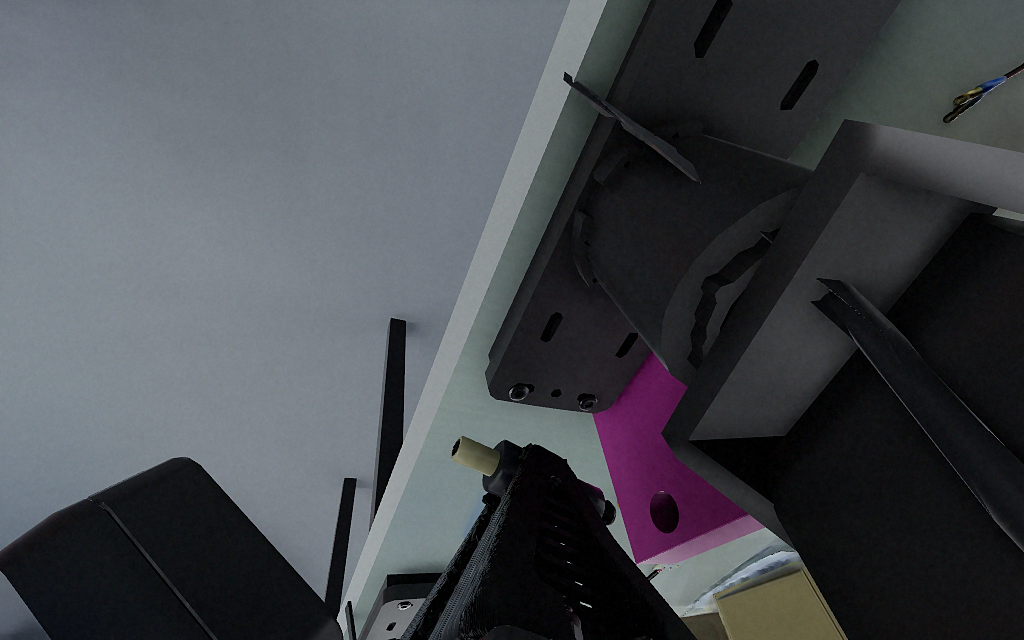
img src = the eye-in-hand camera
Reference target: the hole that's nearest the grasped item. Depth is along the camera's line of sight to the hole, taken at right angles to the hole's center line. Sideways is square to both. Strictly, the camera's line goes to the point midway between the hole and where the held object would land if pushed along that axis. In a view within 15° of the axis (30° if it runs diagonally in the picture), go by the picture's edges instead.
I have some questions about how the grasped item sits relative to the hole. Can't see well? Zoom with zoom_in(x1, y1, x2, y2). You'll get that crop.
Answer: zoom_in(590, 440, 720, 570)
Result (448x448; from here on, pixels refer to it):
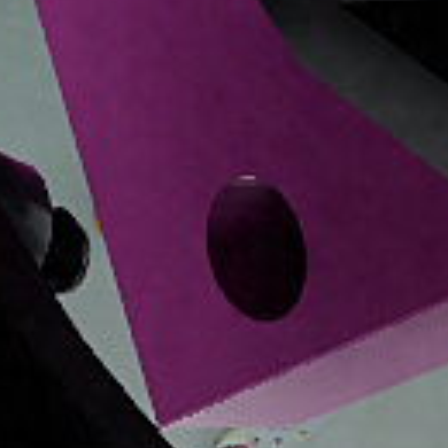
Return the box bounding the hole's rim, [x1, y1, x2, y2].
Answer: [206, 176, 306, 322]
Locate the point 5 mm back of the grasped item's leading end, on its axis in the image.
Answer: (32, 243)
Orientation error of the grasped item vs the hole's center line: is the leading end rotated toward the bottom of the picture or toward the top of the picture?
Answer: down
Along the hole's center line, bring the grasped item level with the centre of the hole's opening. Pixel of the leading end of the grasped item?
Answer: (256, 265)
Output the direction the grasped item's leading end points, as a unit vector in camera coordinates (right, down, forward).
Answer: [0.84, 0.47, 0.26]
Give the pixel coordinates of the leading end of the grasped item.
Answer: (67, 258)
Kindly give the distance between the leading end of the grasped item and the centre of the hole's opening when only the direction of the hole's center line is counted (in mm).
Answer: 28.4
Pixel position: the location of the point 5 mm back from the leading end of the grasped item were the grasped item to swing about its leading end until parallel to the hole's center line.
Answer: (30, 257)
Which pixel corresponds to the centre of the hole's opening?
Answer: (254, 247)
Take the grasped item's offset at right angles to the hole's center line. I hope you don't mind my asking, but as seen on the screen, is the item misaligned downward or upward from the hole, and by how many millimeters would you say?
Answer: Downward, 1.9 mm
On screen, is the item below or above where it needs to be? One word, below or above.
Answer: below
